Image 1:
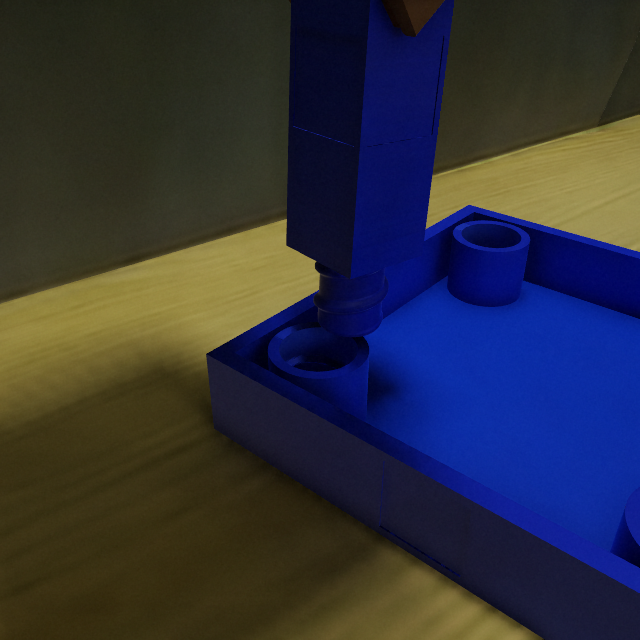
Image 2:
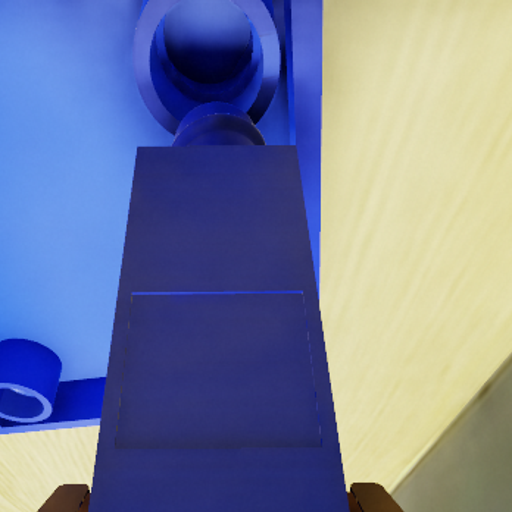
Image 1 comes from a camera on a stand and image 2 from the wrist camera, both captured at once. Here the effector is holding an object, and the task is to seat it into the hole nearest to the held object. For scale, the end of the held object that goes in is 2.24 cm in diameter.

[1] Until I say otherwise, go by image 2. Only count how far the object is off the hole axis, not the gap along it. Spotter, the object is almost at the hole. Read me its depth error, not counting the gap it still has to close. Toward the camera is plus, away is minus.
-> -14 mm

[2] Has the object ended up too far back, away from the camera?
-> Yes

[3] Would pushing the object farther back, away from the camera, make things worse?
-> Yes

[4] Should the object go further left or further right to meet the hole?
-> left

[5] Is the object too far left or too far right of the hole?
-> right

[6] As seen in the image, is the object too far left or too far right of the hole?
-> Too far right

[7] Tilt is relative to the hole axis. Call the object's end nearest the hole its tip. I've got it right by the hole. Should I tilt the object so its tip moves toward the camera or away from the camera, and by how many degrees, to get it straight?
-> Tip away from the camera, 4°

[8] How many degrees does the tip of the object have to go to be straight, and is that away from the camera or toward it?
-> 4°, away from the camera

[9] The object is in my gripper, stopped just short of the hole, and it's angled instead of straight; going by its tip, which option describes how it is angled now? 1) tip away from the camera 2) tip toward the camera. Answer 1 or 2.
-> 2
